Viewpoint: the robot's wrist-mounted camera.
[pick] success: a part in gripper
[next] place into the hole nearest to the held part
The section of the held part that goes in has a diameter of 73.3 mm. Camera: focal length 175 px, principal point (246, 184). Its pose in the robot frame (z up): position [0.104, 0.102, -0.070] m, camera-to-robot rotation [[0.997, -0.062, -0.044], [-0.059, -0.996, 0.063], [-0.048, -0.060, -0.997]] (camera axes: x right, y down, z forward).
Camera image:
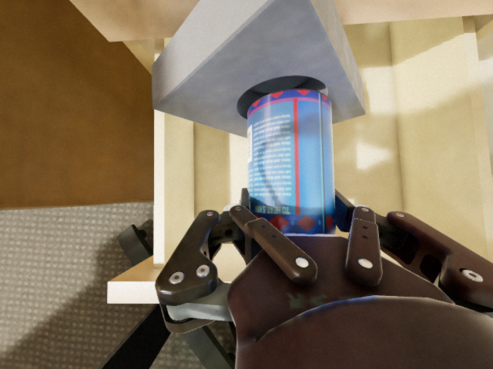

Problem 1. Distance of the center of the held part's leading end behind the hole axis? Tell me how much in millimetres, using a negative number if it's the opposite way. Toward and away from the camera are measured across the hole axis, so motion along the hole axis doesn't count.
+10

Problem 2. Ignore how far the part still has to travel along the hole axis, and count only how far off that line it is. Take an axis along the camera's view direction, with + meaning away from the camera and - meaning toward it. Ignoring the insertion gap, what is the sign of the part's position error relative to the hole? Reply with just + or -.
+

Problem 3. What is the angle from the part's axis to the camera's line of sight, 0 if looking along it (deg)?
64

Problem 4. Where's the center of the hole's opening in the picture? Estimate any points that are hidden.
(280, 105)

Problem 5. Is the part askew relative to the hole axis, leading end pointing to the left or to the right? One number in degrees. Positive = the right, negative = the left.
+3

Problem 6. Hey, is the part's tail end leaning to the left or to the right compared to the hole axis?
Left

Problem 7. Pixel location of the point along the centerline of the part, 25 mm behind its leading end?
(287, 138)

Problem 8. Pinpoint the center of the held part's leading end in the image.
(287, 112)

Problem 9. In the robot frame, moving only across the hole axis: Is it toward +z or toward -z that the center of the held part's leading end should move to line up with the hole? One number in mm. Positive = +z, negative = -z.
+9

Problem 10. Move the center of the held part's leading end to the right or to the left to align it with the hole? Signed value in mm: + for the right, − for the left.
-6

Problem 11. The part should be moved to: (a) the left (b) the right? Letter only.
a

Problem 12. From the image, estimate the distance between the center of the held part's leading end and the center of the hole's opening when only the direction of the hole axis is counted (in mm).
3

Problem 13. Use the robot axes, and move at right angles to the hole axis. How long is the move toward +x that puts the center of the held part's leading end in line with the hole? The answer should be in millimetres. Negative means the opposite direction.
-8

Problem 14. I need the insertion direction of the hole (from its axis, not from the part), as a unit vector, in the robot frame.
[0.00, 1.00, 0.00]

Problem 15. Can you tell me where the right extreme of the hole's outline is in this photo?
(326, 97)

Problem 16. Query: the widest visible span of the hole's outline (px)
93

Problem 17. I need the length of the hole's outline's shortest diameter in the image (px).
45

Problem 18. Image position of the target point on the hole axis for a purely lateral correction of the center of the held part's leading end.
(280, 108)

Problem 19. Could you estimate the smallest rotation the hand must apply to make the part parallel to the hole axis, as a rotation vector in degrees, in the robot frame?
[1, 0, 3]

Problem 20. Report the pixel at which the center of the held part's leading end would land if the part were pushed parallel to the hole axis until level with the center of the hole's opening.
(286, 109)

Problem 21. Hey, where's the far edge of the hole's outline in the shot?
(282, 122)
